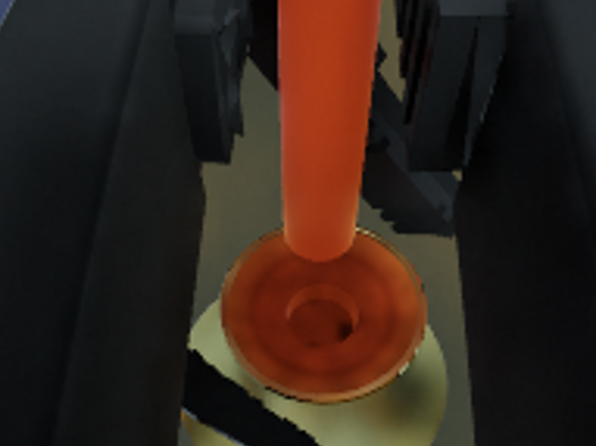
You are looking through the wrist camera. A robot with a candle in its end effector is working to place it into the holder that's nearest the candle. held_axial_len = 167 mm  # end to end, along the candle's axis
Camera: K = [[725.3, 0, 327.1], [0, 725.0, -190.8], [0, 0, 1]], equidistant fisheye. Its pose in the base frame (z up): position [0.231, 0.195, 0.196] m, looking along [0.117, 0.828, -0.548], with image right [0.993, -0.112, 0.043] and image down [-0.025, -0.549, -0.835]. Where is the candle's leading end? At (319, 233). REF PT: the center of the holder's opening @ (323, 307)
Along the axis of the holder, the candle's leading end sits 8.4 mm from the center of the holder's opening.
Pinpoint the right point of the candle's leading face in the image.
(354, 236)
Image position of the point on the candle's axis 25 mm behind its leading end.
(322, 155)
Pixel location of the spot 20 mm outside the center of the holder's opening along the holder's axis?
(328, 268)
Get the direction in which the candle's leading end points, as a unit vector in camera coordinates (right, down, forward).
[-0.03, 0.87, 0.50]
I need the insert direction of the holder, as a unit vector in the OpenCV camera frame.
[-0.04, 0.84, 0.55]
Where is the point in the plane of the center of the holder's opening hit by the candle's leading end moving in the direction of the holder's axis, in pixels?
(317, 251)
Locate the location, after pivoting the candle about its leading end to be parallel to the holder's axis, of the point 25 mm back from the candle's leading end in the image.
(325, 165)
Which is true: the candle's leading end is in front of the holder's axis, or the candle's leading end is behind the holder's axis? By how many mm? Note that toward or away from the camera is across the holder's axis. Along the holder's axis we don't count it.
11 mm behind
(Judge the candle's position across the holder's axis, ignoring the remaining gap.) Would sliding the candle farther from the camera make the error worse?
Yes
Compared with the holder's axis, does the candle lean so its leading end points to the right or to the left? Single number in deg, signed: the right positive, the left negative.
1
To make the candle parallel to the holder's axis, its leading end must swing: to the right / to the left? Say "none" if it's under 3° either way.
none
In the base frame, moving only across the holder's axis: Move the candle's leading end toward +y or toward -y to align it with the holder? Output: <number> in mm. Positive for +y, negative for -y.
-11
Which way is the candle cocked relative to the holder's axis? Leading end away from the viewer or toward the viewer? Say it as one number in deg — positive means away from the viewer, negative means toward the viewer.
-3
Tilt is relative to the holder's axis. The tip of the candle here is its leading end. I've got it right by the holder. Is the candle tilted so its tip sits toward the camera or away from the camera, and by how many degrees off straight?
Tip toward the camera, 3°
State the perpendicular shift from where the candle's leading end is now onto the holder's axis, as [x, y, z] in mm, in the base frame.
[-0.2, -10.8, 0.0]
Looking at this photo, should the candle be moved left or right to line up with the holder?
It should be moved right.
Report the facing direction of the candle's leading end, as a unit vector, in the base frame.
[0.01, -0.06, -1.00]
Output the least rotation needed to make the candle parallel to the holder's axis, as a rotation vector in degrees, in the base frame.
[4, 0, 0]
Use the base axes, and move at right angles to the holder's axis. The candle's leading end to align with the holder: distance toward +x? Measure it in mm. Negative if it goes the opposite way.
0
